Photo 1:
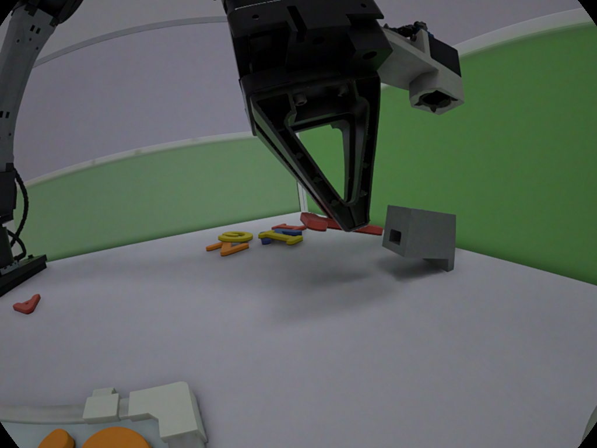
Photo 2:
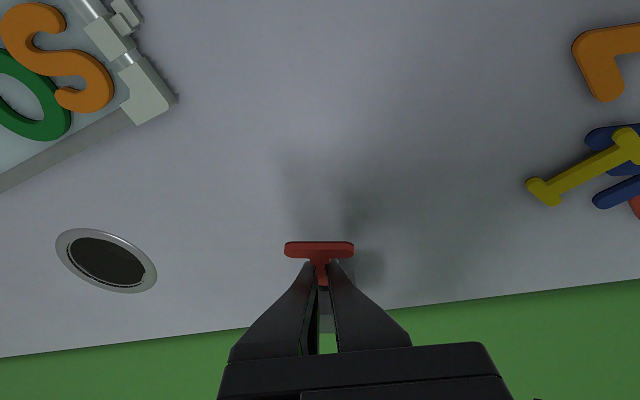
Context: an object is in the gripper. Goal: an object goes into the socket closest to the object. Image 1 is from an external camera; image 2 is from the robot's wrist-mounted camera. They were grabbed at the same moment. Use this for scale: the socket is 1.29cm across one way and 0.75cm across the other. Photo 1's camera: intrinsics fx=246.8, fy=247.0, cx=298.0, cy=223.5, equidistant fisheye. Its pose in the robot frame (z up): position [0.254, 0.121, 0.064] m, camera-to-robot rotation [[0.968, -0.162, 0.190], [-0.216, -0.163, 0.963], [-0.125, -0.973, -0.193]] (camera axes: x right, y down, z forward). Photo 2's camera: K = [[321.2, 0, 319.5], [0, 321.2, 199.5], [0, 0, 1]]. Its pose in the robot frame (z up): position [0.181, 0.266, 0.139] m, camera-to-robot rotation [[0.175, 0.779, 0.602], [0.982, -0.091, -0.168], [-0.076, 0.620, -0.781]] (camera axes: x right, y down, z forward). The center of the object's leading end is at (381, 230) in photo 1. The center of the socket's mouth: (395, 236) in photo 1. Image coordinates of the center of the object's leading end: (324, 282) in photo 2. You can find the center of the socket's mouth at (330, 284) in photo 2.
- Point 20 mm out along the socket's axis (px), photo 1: (363, 234)
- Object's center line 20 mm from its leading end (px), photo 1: (348, 225)
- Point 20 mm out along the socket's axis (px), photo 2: (327, 269)
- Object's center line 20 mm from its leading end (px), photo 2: (321, 267)
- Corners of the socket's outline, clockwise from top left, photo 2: (319, 279), (341, 278), (341, 290), (319, 291)
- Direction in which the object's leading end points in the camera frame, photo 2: [0.09, 0.58, 0.81]
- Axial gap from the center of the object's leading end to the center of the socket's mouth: 10.4 mm
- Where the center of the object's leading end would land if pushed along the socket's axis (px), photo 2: (326, 290)
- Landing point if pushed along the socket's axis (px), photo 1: (397, 232)
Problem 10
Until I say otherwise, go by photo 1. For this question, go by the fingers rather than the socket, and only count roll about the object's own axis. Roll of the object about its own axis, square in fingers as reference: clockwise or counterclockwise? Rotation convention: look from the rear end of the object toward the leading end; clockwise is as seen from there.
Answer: Clockwise
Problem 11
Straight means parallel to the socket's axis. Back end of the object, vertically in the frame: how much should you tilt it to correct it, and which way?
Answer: 3°, down
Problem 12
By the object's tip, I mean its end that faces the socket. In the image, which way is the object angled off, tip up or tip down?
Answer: Tip down
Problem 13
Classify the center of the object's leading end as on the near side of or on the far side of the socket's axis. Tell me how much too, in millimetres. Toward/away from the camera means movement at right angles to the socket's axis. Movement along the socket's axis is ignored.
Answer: 2.6 mm to the near side
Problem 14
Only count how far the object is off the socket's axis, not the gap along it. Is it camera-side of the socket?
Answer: Yes.
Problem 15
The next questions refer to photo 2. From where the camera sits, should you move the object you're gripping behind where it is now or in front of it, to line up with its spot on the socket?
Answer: Behind
